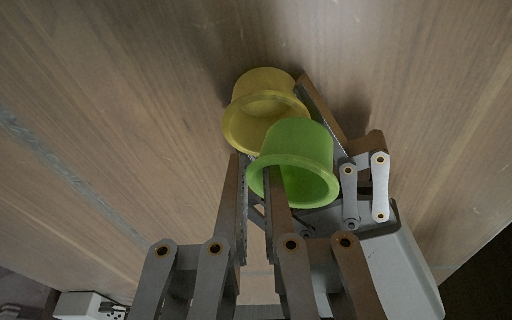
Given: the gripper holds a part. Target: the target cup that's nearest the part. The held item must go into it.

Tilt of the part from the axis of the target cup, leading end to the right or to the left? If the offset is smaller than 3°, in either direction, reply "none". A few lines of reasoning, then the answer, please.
Leading end at (299, 137)
30 mm back along its center line: (291, 180)
If it were straight, that would be at (304, 179)
The difference has a component of 12.6 px to the left
At about 1.87 px/mm, that's 12.6 / 1.87 = 6.7 mm
Its back end leans asin(6.7 / 30) = 13° that way, so its leading end points to the right
Final answer: Right
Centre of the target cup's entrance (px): (266, 129)
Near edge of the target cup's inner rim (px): (262, 100)
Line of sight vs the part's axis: 51°
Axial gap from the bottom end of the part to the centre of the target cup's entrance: 6.9 mm
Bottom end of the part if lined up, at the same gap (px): (266, 137)
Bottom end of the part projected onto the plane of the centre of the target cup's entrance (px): (298, 129)
